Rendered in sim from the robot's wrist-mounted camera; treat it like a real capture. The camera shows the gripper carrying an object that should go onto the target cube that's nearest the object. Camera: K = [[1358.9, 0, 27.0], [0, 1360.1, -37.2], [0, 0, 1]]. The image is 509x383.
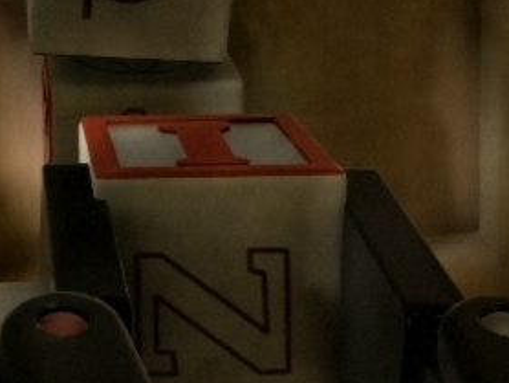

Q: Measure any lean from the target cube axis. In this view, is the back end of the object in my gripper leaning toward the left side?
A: No
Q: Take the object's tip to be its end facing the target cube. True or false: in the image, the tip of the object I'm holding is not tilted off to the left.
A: False
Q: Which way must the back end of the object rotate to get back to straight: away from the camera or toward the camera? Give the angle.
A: Away from the camera, 6.8°
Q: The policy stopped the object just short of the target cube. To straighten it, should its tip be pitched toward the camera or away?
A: Its tip should be pitched toward the camera.
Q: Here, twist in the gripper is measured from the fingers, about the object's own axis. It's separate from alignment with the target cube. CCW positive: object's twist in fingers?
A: +1.5°
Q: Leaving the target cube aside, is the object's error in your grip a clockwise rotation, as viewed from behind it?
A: No
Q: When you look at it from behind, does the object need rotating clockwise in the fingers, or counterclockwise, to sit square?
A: clockwise
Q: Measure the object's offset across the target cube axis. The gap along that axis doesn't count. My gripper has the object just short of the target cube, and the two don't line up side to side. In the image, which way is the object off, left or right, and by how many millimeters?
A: Right, 3.6 mm
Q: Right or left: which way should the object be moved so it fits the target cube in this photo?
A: left
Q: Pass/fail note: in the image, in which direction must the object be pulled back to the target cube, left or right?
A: Left
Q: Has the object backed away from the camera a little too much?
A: No
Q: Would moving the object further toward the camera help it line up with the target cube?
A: No
